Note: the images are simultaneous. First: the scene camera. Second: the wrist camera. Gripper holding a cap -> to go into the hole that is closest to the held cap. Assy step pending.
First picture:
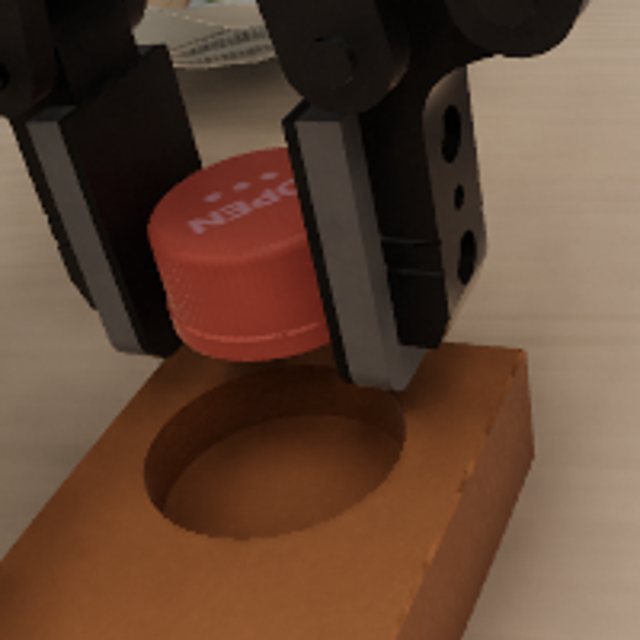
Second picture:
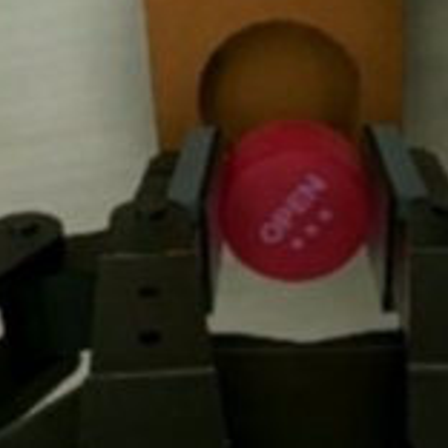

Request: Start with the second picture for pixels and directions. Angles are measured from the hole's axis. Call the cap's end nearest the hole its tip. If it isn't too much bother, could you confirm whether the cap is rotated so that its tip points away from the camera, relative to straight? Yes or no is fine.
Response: Yes

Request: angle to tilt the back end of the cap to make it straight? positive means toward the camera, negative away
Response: -3°

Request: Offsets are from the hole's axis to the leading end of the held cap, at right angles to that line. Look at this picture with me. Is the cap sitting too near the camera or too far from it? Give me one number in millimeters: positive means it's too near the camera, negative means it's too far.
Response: -13.3 mm

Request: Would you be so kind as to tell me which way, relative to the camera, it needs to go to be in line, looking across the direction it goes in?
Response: Toward the camera

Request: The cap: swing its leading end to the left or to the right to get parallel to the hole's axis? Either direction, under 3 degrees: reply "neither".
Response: neither

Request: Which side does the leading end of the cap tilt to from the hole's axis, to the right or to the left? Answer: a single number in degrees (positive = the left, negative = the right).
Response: -1
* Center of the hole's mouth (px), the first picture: (272, 444)
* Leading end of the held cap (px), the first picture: (280, 293)
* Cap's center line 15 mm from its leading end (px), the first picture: (254, 194)
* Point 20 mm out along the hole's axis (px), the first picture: (237, 314)
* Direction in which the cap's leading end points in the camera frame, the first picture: [0.15, 0.74, 0.65]
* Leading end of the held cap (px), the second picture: (293, 186)
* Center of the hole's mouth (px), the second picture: (280, 99)
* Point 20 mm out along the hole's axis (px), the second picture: (281, 138)
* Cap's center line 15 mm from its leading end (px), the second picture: (295, 221)
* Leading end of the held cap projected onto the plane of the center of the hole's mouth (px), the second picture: (291, 156)
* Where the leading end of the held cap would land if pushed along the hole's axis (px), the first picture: (301, 381)

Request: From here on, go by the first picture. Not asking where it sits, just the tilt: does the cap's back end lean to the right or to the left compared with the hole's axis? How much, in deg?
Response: Left, 1 degree
